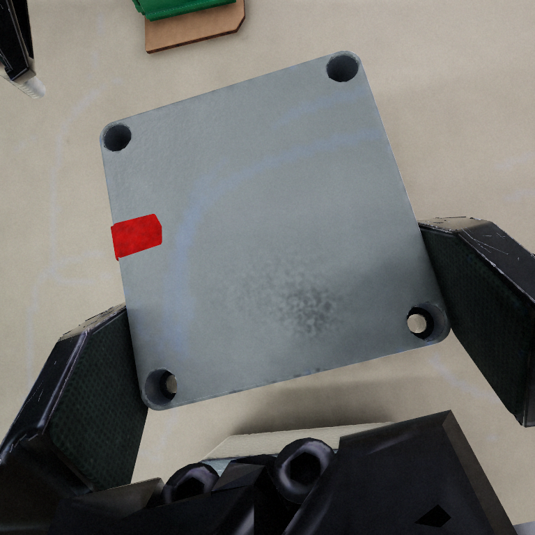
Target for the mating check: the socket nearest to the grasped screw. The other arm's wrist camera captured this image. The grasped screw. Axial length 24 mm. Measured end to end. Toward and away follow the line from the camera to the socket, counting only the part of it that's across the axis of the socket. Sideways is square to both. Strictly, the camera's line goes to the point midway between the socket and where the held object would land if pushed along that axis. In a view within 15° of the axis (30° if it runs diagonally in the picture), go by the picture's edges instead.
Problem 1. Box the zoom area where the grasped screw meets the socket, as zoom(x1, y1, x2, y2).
zoom(0, 30, 210, 240)
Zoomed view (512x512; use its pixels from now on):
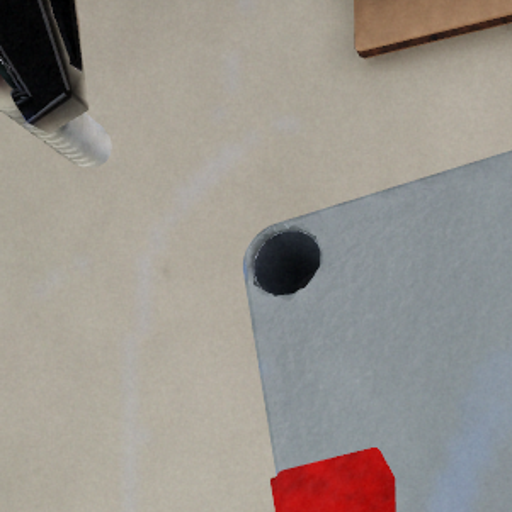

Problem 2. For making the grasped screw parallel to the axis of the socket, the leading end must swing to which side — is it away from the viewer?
No

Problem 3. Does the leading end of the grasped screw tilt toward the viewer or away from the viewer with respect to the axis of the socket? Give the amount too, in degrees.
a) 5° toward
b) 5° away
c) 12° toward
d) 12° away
d

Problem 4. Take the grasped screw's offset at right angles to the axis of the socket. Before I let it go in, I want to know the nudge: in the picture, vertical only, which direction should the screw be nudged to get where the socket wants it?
Up

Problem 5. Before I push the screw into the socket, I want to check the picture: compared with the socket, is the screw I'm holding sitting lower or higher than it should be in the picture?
lower

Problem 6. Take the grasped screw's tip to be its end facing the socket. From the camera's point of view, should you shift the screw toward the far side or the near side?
The near side

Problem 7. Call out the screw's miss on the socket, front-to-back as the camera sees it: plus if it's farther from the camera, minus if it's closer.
+3.7 mm

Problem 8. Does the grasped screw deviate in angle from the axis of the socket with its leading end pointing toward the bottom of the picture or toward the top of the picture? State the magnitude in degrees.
Up, 1°

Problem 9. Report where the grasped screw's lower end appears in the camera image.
(93, 149)

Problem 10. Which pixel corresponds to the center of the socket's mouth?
(285, 260)

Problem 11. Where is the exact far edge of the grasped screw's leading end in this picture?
(75, 134)

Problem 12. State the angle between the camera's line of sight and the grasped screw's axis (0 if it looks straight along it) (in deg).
37°

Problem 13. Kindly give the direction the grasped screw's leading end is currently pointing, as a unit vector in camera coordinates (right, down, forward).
[0.02, 0.02, 1.00]

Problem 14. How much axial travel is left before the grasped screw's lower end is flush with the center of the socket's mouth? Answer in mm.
22.8 mm

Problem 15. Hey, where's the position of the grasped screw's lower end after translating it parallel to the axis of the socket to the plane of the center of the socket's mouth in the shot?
(237, 270)

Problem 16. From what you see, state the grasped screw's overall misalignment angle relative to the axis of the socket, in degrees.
12°
